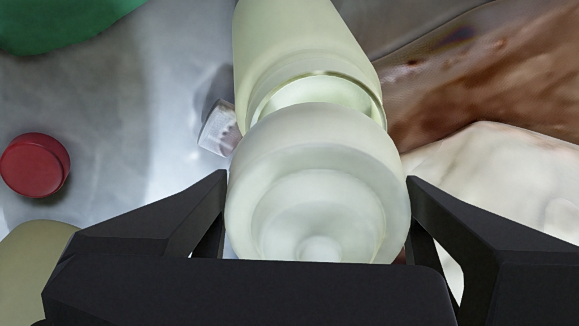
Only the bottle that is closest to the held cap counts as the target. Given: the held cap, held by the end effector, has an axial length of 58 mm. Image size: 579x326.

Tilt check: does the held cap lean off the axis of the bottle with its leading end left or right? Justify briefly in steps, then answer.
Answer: Leading end at [315, 179]
30 mm back along its center line: [318, 237]
If it were straight, that would be at [329, 232]
The difference has a component of 12.5 px left
At about 3.66 px/mm, that's 12.5 / 3.66 = 3.4 mm
Its rear end leans asin(3.4 / 30) = 7° that way, so its leading end points right
Answer: right
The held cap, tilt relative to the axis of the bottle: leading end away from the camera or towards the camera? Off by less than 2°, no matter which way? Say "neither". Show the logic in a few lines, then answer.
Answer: Leading end at [315, 179]
30 mm back along its center line: [318, 237]
If it were straight, that would be at [329, 232]
The difference has a component of 2.0 px away from the camera
At about 3.03 px/mm, that's 2.0 / 3.03 = 0.7 mm
Its rear end leans asin(0.7 / 30) = 1° that way, so its leading end points towards the camera
Answer: neither
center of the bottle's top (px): [318, 137]
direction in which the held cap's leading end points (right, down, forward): [0.01, -0.51, 0.86]
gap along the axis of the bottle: 28.6 mm
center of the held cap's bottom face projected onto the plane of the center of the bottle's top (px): [305, 140]
